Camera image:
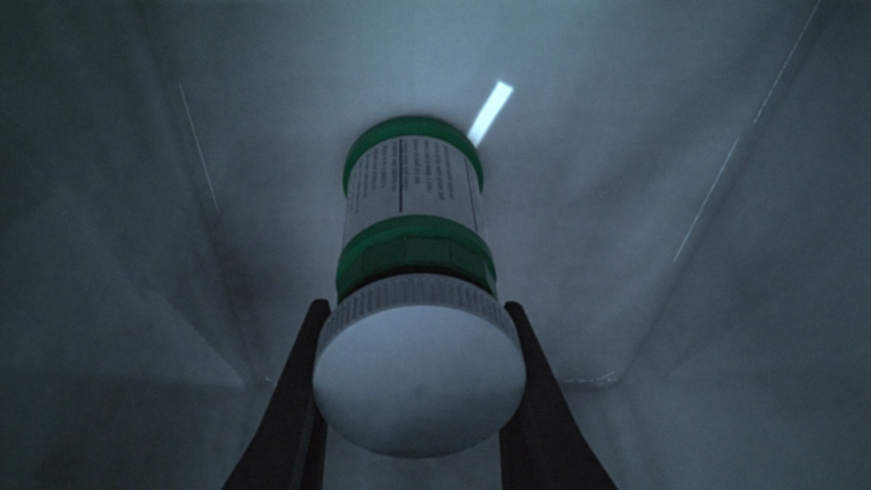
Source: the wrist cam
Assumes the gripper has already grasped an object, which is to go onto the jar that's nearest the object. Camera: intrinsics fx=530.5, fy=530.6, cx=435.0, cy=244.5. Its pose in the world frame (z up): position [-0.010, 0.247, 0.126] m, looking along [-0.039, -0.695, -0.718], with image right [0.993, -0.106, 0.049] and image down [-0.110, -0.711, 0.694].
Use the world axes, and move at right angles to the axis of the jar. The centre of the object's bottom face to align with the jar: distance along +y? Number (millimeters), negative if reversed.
+1.7
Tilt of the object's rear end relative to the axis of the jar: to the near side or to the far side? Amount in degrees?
13° to the near side
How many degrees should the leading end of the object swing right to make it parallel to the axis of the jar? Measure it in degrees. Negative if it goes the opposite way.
0
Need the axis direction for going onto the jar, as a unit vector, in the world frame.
[0.00, 0.00, -1.00]
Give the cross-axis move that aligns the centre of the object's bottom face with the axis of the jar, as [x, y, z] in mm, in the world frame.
[0.2, 1.7, 0.0]
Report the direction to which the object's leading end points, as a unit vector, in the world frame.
[-0.03, -0.23, -0.97]
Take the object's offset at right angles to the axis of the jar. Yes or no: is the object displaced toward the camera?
No
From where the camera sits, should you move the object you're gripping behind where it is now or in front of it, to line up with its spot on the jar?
In front
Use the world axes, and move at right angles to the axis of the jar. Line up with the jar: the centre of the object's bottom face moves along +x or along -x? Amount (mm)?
0.2 mm +x
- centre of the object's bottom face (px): (419, 357)
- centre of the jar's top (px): (417, 316)
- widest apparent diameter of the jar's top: 163 px
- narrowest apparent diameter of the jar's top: 102 px
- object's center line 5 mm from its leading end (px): (419, 374)
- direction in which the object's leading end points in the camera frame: [-0.05, -0.51, 0.86]
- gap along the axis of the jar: 9.3 mm
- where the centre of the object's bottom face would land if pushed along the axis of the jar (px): (417, 321)
